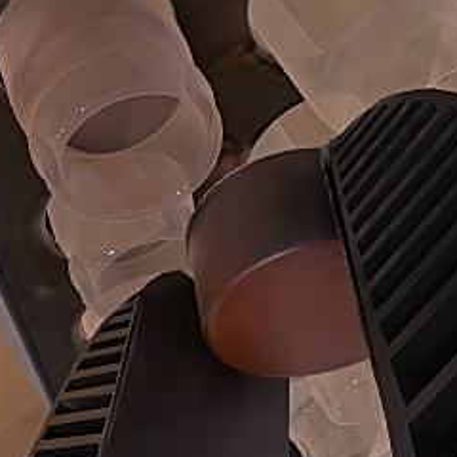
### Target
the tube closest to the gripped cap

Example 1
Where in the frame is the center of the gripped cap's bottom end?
(295, 229)

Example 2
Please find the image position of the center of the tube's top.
(138, 159)

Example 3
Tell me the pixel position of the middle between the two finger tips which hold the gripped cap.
(300, 248)

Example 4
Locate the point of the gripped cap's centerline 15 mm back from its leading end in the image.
(321, 318)

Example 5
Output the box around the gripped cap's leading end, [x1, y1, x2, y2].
[184, 144, 405, 296]

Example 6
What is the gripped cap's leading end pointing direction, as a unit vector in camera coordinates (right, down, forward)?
[-0.15, -0.72, 0.68]

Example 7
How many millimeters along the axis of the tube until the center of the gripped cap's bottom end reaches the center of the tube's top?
15 mm

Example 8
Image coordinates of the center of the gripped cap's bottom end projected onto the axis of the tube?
(174, 239)

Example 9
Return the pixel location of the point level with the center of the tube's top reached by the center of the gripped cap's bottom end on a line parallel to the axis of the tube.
(252, 156)

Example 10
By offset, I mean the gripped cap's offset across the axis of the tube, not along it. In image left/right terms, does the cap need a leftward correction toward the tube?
Yes

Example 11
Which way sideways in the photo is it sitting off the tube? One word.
right

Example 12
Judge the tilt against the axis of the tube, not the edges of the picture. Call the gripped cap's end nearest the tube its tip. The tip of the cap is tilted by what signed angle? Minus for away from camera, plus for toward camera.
-5.6°

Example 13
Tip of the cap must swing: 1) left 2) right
1

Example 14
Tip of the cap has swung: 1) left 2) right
2

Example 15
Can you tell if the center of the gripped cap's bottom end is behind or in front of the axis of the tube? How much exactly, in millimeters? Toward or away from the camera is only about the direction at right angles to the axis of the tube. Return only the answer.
behind, 11 mm

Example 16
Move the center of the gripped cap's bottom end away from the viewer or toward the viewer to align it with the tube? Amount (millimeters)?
toward, 11 mm
